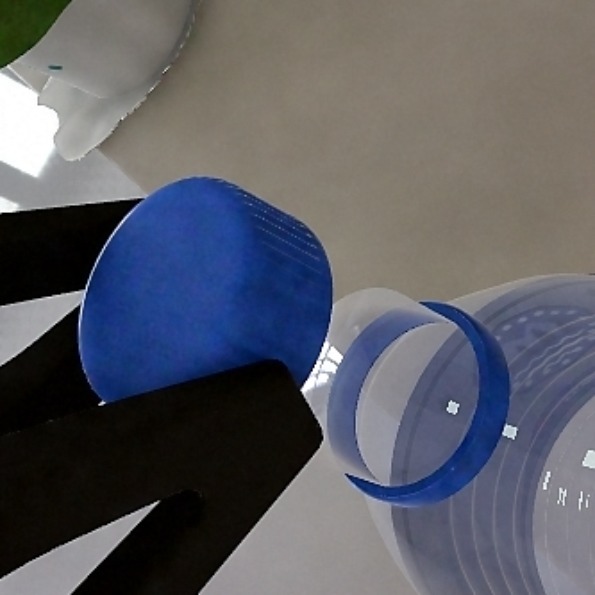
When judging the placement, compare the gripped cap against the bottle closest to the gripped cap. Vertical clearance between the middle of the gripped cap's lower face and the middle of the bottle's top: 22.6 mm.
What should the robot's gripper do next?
It's lined up and straight, so slide it straight on.
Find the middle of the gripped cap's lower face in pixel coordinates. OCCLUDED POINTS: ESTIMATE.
[237, 327]
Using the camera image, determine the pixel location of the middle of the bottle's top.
[356, 377]
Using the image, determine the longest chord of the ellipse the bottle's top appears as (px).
190
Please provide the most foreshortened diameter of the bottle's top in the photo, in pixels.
138
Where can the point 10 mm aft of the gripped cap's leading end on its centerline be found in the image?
[177, 297]
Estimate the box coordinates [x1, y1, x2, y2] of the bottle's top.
[286, 287, 433, 469]
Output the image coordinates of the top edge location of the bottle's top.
[394, 289]
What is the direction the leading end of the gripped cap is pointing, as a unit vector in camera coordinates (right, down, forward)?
[0.61, 0.32, 0.73]
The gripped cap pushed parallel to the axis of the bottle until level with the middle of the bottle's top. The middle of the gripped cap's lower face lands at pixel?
[356, 378]
